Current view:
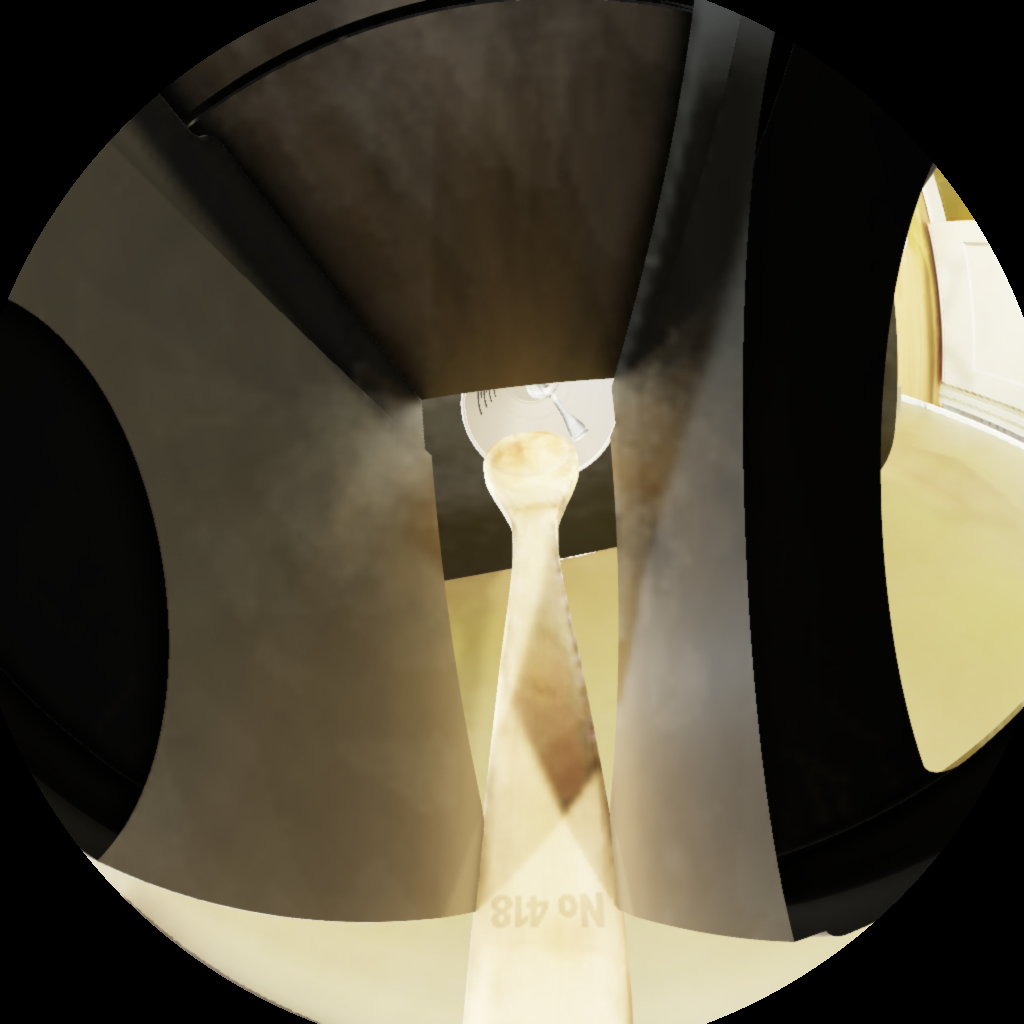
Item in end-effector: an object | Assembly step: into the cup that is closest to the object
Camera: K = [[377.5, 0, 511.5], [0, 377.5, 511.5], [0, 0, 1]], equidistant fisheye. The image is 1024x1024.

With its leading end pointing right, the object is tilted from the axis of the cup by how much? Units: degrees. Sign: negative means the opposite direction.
1
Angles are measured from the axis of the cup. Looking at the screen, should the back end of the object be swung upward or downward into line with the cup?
upward
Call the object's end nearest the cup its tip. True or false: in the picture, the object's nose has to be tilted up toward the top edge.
False
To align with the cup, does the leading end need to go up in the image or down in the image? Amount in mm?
up, 16.8 mm
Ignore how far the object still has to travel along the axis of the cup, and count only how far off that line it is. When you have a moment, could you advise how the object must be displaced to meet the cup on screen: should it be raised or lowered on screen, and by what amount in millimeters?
Raised, 16.8 mm
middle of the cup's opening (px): [542, 405]
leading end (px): [528, 436]
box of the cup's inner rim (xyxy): [464, 329, 617, 478]
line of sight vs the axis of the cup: 10°
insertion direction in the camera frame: [0.01, -0.43, 0.90]
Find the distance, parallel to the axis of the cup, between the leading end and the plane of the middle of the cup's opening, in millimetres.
Unclear from nearly end-on: probably 0 to 18 mm. A side view would help.
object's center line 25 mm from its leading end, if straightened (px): [529, 447]
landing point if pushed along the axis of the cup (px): [527, 432]
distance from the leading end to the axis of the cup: 18.9 mm
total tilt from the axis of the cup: 2°
